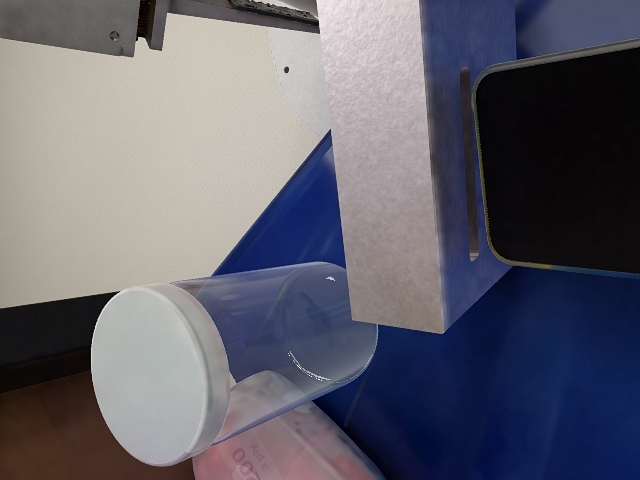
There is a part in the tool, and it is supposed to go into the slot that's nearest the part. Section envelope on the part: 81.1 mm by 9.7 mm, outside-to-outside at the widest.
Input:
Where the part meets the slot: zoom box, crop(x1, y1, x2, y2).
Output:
crop(320, 50, 640, 370)
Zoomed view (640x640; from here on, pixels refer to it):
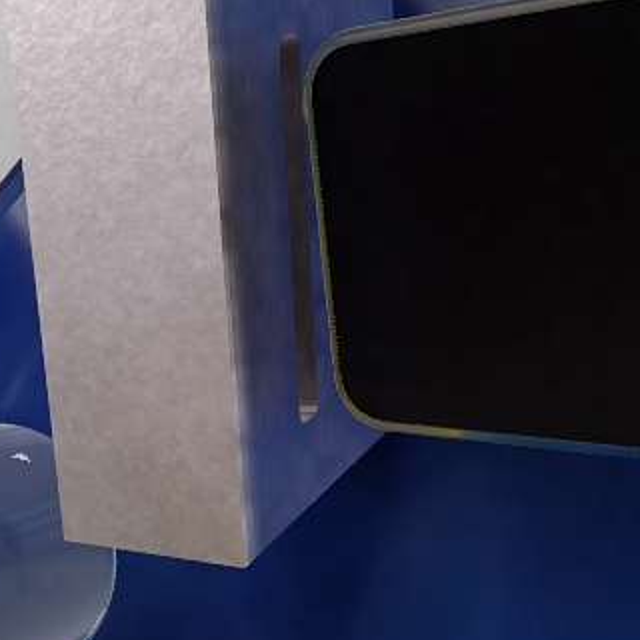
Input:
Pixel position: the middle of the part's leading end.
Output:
(328, 236)
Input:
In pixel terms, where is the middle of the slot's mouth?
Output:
(299, 234)
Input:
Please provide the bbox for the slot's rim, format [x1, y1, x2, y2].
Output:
[280, 33, 317, 422]
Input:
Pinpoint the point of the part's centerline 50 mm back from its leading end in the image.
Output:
(571, 229)
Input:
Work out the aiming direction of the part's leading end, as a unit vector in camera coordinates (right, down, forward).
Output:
[-0.64, -0.07, 0.76]
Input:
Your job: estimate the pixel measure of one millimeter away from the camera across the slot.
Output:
1.8
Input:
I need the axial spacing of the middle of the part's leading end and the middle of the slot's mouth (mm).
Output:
7.1 mm
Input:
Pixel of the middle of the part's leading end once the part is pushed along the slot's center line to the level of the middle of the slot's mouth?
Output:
(295, 236)
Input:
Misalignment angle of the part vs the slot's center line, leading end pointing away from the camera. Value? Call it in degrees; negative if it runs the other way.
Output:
14
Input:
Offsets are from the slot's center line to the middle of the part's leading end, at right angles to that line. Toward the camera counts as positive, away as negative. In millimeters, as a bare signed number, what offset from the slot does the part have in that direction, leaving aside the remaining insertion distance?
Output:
2.2
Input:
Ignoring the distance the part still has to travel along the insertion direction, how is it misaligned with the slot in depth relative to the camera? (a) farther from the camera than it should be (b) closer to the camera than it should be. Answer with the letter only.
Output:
b
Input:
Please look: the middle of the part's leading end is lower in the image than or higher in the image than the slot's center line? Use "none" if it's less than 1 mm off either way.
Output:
none
